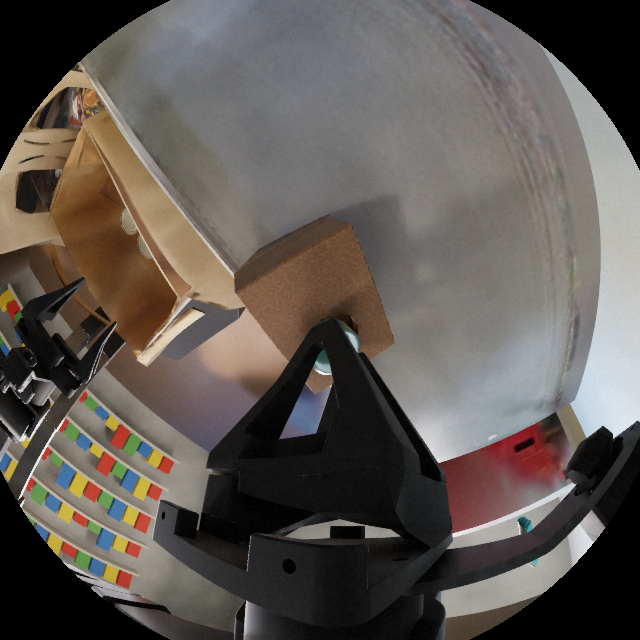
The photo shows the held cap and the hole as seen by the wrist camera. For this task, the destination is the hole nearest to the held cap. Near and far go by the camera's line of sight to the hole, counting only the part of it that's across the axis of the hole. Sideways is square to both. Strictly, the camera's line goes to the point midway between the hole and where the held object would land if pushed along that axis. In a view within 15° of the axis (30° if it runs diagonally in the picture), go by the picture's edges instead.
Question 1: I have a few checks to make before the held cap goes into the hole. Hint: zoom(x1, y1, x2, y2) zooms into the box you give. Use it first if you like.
zoom(260, 280, 400, 420)
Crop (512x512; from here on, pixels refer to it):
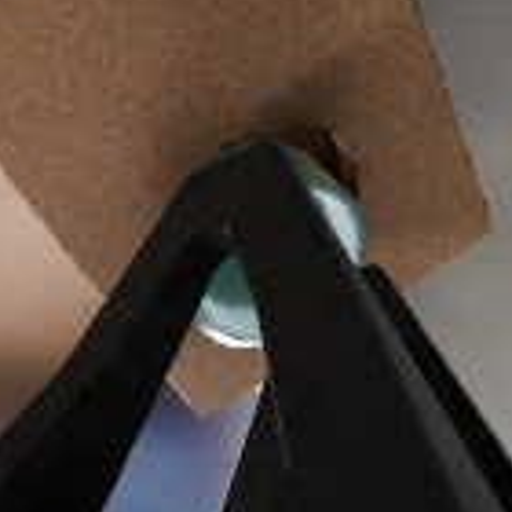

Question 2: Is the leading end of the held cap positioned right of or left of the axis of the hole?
Left

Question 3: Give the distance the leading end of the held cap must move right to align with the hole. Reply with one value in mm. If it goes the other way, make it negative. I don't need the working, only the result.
5

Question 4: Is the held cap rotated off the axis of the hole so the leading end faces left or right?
Left

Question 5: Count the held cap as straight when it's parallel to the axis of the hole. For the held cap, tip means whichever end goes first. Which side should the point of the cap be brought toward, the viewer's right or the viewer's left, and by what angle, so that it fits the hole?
The viewer's right, 4°

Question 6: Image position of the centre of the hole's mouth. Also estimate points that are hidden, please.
[272, 208]

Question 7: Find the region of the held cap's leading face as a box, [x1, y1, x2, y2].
[157, 140, 330, 306]

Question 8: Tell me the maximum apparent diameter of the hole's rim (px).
196 px

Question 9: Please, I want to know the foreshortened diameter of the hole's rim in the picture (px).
151 px

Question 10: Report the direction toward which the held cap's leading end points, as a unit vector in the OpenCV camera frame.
[-0.38, -0.41, 0.83]

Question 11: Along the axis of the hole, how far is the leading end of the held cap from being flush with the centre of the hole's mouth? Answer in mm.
3 mm

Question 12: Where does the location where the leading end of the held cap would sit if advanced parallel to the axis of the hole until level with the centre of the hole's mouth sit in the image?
[240, 218]
